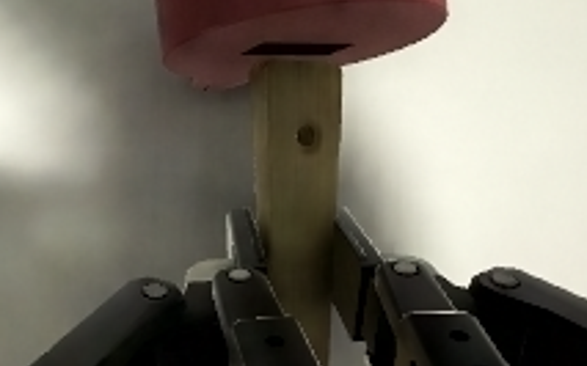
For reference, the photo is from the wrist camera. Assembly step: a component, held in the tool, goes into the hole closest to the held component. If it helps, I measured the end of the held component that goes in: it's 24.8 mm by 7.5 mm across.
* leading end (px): [296, 61]
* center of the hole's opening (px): [298, 49]
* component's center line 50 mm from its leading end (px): [299, 251]
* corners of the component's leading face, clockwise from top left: [249, 62], [266, 57], [341, 60], [322, 64]
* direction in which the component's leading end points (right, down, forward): [-0.04, -0.99, -0.10]
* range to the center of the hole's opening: 15.3 cm
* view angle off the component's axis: 82.2°
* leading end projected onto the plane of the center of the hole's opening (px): [295, 52]
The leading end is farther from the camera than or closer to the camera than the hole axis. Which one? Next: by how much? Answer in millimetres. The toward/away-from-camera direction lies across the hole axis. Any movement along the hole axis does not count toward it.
Hard to tell from this view: probably between 3.0 mm closer and 10.0 mm farther. I'd look again from closer, or from another side.
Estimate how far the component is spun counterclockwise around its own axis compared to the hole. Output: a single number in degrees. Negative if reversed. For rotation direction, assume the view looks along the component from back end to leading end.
-0.7
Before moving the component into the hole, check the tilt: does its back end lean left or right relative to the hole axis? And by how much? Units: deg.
left, 5.0°
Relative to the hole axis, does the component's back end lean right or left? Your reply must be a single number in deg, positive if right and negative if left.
-5.0
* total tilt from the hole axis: 6.2°
